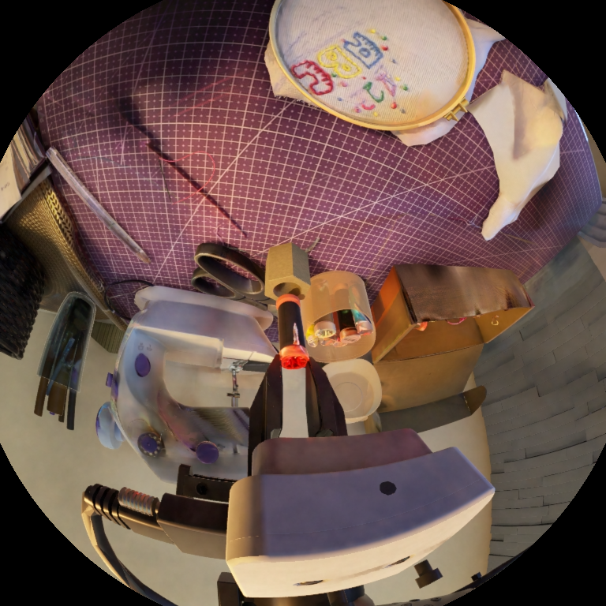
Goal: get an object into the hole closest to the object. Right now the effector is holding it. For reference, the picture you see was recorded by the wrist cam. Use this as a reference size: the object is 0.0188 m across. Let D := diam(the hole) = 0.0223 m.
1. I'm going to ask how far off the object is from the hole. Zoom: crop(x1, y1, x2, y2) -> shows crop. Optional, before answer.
crop(200, 260, 360, 420)
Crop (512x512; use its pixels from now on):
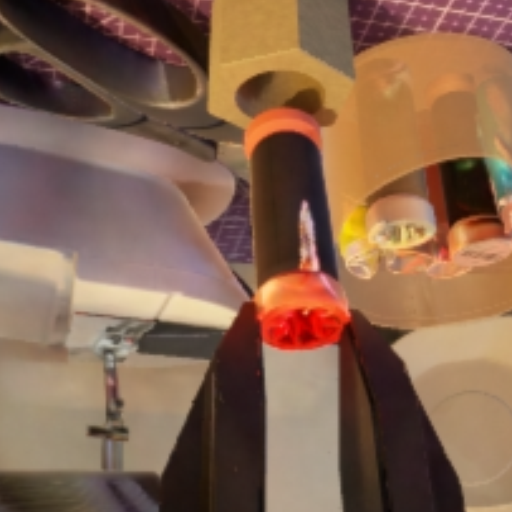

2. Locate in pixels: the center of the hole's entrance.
[280, 98]

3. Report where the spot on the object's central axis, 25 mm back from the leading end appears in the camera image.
[290, 213]

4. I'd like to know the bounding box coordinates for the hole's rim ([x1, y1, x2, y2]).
[234, 70, 326, 123]

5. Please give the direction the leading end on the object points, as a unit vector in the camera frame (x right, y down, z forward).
[-0.11, -0.69, 0.72]

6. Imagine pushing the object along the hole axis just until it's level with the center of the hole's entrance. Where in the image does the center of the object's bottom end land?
[282, 113]

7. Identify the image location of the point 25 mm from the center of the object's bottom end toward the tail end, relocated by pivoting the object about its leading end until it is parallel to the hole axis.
[286, 228]

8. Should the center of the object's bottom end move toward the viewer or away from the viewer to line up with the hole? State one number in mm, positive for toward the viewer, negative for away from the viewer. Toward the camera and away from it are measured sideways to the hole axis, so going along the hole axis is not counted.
7

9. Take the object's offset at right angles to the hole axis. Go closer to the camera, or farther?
Closer.

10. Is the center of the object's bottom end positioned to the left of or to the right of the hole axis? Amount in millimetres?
0 mm

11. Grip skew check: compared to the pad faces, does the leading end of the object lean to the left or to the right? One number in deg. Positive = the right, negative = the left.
-3

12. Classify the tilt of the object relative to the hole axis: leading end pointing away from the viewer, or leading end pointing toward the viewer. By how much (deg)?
14° away
